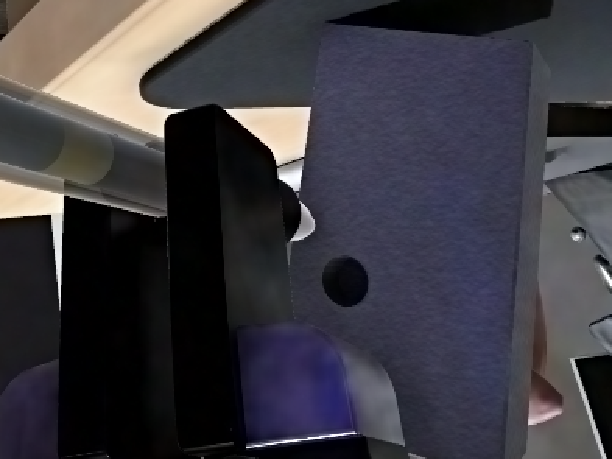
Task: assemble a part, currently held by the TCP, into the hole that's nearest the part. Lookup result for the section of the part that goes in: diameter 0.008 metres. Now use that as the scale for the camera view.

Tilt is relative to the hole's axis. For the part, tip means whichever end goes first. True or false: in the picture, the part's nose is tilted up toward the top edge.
False
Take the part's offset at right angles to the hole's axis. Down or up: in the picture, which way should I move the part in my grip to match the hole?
down
